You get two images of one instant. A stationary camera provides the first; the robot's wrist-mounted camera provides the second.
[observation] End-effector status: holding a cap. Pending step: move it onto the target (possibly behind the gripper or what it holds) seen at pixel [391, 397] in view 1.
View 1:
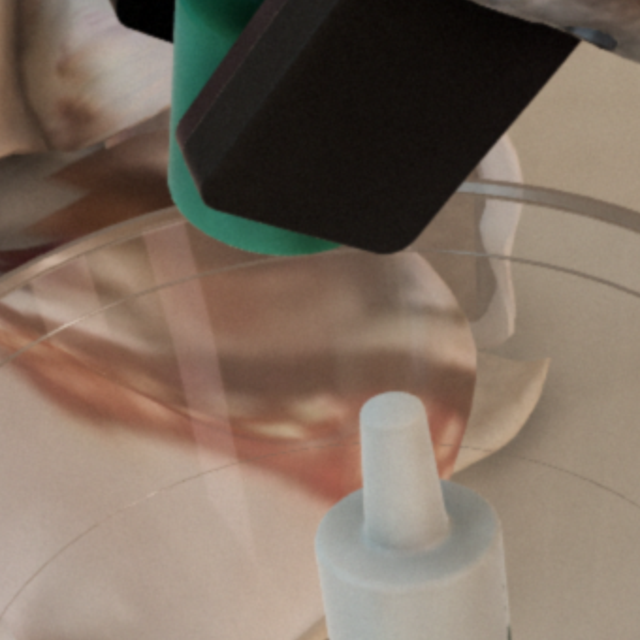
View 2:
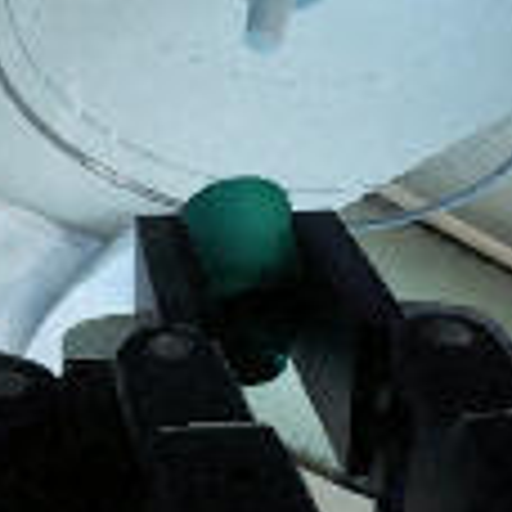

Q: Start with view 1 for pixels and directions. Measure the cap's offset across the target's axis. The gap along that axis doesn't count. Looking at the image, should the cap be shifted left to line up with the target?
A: No
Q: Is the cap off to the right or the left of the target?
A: It's off to the left.
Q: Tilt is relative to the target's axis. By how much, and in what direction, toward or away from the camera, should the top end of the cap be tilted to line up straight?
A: 12.3° away from the camera
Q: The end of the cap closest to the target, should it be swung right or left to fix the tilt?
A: It should be swung right.
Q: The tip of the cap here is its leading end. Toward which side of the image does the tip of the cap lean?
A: Left
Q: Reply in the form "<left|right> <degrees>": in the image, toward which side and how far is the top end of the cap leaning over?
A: right 11.9
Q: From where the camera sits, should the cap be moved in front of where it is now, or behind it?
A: behind
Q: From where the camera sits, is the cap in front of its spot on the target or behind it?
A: in front
